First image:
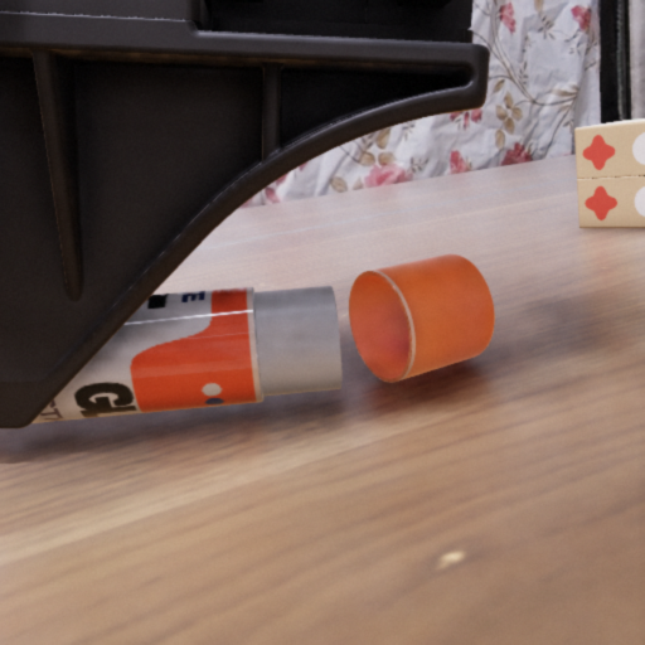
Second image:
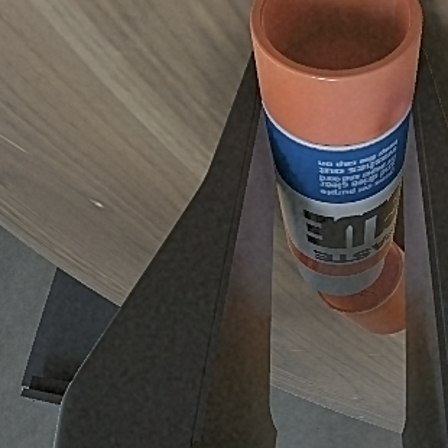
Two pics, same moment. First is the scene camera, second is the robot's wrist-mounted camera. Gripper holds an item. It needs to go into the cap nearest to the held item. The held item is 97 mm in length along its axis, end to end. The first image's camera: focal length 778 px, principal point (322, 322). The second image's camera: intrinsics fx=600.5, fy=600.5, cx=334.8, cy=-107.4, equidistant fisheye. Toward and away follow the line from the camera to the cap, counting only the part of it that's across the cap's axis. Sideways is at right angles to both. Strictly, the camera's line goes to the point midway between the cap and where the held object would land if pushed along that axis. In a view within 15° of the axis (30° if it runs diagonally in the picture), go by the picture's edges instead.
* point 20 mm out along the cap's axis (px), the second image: (327, 243)
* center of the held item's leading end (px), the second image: (340, 256)
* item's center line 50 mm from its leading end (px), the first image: (118, 356)
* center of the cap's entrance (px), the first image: (378, 327)
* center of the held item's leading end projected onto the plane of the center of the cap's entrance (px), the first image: (378, 326)
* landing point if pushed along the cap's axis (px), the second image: (357, 271)
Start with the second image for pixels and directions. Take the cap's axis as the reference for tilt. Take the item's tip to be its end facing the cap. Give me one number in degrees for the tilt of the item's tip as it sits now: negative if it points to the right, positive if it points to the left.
+15.8°
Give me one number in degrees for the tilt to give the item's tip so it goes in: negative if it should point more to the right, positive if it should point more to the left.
-15.8°
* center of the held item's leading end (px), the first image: (335, 337)
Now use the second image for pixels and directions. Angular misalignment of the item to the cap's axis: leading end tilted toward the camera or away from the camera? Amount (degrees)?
away, 19.4°
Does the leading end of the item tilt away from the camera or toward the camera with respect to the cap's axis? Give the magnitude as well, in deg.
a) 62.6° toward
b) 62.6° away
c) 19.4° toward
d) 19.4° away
d
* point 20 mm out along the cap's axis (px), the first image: (304, 346)
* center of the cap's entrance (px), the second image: (357, 270)
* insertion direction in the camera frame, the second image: [0.43, 0.79, 0.44]
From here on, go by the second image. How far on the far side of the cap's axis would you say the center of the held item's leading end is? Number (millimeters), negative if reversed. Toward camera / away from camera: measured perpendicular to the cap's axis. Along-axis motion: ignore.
-0.2
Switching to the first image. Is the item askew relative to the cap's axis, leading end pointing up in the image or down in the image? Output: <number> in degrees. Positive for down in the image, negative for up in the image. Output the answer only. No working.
+9.6
